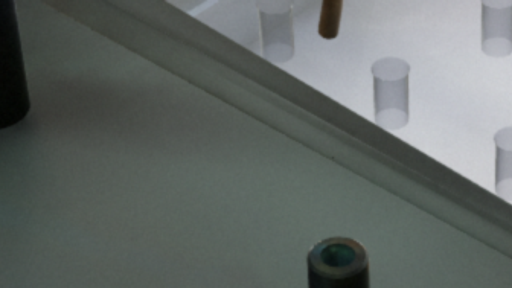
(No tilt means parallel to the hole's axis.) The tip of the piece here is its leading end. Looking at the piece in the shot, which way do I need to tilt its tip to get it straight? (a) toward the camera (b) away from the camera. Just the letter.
a
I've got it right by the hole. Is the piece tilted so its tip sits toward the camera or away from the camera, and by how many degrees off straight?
Tip away from the camera, 10°
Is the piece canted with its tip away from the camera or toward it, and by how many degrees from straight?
Tip away from the camera, 10°
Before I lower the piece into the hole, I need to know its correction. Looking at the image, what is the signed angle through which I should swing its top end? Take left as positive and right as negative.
8°
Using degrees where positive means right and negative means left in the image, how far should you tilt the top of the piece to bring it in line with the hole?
-8°
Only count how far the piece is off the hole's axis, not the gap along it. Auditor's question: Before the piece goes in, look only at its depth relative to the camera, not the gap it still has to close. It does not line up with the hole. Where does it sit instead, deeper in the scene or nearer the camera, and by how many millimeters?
Deeper in the scene, 2 mm
